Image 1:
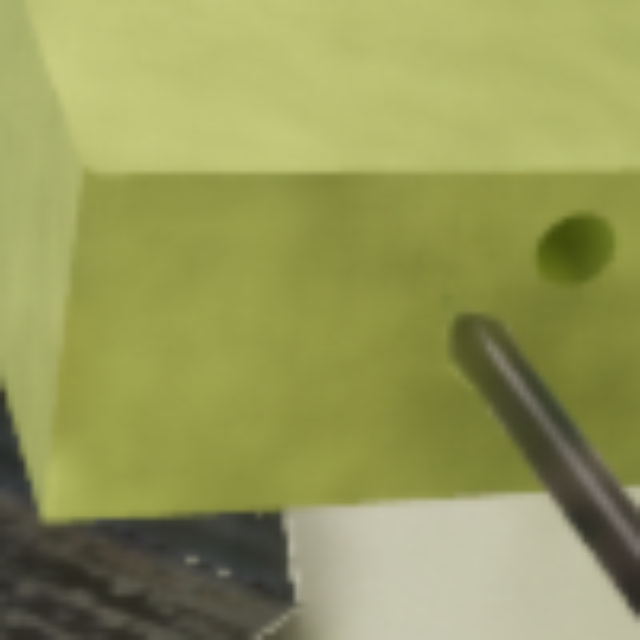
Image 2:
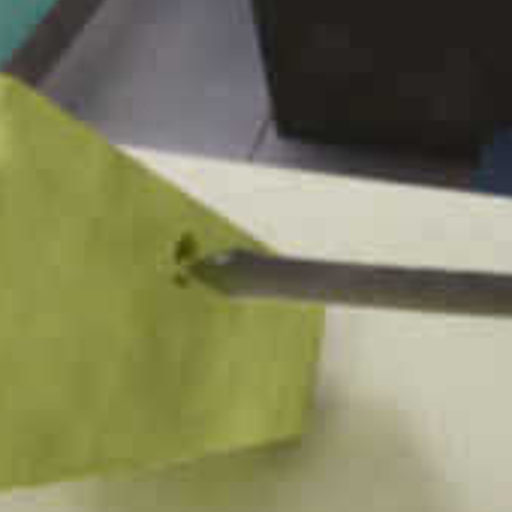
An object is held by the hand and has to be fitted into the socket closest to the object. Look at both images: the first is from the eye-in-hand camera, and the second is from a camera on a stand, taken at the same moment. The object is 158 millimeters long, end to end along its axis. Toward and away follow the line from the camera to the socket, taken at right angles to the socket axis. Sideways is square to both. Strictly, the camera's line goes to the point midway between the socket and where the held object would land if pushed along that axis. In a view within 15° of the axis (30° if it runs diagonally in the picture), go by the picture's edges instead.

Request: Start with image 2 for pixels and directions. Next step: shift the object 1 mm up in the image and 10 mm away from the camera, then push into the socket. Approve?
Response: Not yet. Swing the object's tail end 2.5° down in the image and 3.4° toward the camera, pivoting on its leading end. Then make that move, and slide it straight in.
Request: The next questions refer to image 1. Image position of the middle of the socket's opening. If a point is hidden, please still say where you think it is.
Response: (575, 249)
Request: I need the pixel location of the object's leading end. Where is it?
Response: (441, 292)
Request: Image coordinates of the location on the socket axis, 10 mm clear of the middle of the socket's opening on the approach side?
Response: (631, 335)
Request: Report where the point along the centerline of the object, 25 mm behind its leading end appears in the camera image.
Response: (604, 516)
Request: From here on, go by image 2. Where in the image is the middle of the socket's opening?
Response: (185, 260)
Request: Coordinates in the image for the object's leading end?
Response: (160, 265)
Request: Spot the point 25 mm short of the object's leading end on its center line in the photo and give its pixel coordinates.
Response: (447, 291)
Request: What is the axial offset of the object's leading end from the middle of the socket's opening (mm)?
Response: 2 mm
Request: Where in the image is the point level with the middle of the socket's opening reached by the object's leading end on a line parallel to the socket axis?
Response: (140, 262)
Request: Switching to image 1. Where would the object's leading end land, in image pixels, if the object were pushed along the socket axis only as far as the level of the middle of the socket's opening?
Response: (432, 275)
